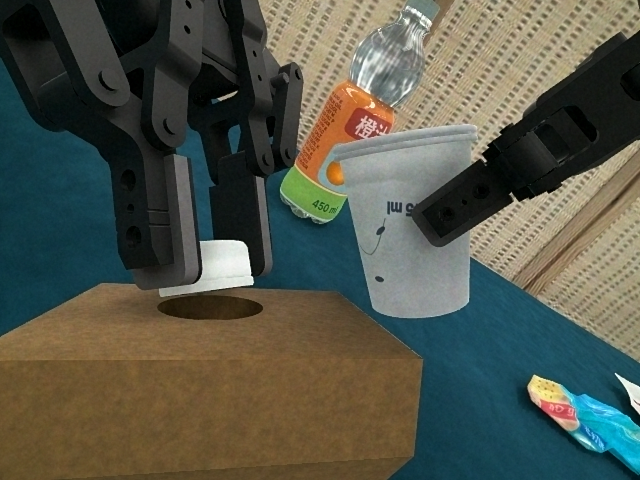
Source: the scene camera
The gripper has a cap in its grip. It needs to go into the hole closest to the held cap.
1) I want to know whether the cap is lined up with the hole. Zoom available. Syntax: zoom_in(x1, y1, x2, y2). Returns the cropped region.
zoom_in(50, 160, 290, 400)
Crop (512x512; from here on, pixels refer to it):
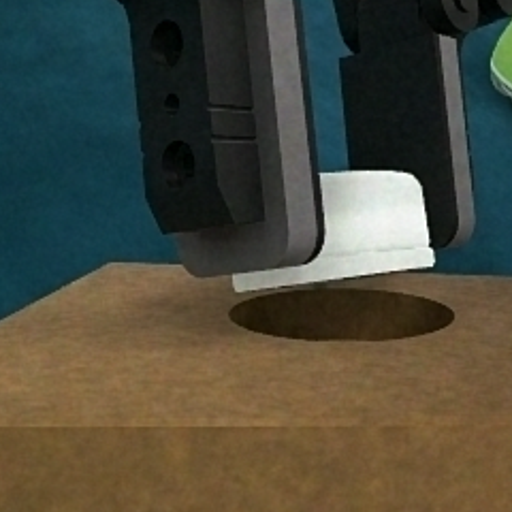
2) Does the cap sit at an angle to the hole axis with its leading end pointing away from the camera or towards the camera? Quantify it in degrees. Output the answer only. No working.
towards, 11°
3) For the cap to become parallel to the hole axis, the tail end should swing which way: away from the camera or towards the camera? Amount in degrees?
towards, 11°
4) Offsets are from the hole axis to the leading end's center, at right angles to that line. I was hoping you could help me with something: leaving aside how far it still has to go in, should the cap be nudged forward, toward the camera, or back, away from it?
back
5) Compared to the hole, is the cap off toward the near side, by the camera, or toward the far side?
Toward the near side, 2 mm.
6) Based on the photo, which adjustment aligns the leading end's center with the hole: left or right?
right
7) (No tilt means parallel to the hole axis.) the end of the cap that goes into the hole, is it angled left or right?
right
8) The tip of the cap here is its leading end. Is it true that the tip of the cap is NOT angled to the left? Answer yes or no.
yes
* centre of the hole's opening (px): (345, 311)
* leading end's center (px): (338, 282)
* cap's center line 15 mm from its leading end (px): (327, 190)
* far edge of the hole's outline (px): (346, 288)
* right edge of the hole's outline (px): (454, 313)
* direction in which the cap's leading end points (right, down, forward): [0.14, 0.99, -0.09]
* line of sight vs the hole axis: 76°
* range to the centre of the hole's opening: 14.1 cm
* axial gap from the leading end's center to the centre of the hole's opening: 5 mm
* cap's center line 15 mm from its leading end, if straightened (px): (344, 189)
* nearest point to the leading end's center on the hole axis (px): (347, 279)
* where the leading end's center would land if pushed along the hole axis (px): (336, 315)
